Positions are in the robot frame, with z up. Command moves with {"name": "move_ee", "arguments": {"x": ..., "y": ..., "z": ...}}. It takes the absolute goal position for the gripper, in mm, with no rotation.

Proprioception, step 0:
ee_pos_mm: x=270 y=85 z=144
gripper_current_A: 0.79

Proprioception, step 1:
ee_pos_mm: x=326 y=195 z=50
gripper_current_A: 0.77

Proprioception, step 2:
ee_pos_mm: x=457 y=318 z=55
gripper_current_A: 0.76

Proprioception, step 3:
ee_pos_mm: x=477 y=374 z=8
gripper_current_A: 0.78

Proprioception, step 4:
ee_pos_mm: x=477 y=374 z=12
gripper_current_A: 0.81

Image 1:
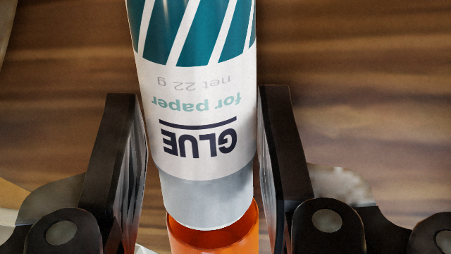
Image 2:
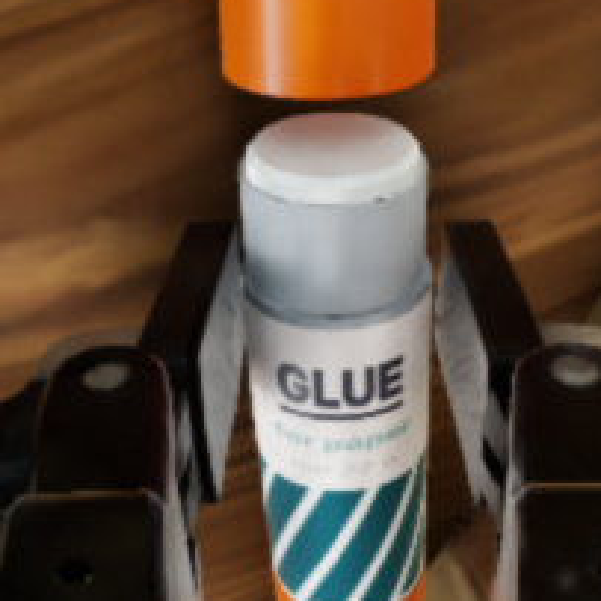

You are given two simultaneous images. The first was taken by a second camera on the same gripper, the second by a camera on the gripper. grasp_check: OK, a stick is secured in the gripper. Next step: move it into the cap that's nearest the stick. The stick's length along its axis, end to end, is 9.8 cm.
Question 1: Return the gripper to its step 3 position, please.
{"name": "move_ee", "arguments": {"x": 477, "y": 374, "z": 8}}

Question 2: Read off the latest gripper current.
0.81 A

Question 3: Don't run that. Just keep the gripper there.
{"name": "move_ee", "arguments": {"x": 477, "y": 374, "z": 12}}
